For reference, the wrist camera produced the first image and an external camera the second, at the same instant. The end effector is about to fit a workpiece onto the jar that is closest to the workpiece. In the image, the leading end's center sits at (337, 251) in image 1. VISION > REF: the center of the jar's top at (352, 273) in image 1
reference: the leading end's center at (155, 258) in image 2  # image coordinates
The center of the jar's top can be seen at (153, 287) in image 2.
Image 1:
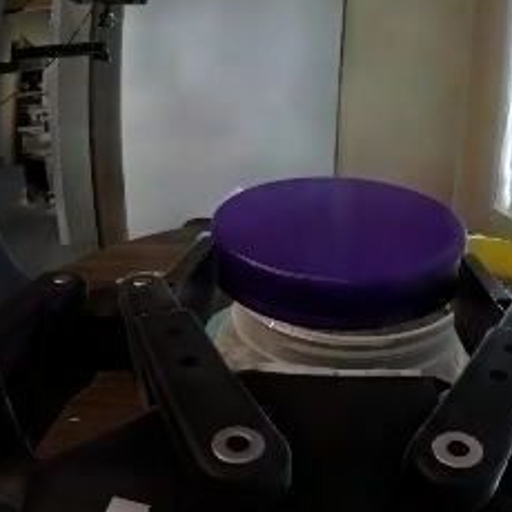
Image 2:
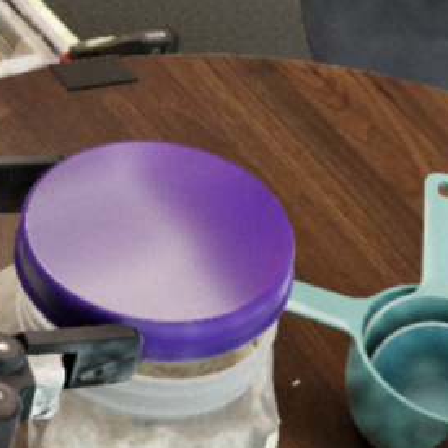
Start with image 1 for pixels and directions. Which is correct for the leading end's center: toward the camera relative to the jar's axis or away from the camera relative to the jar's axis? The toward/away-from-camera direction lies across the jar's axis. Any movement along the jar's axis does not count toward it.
away
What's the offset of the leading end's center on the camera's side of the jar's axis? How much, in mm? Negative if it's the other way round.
-0.9
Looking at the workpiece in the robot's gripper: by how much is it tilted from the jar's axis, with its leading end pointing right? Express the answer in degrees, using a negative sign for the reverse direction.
0
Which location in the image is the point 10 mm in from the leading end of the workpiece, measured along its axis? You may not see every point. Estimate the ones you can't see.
(339, 226)
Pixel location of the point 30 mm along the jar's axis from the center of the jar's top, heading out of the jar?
(357, 194)
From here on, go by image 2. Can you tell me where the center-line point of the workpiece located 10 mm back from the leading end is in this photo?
(158, 236)
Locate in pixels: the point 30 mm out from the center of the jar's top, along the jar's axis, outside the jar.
(171, 220)
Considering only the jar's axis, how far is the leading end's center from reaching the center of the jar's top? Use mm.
8.0 mm
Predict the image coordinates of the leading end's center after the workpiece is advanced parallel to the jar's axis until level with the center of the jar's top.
(151, 275)
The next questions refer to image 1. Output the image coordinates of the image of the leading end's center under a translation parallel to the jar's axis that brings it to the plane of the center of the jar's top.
(336, 271)
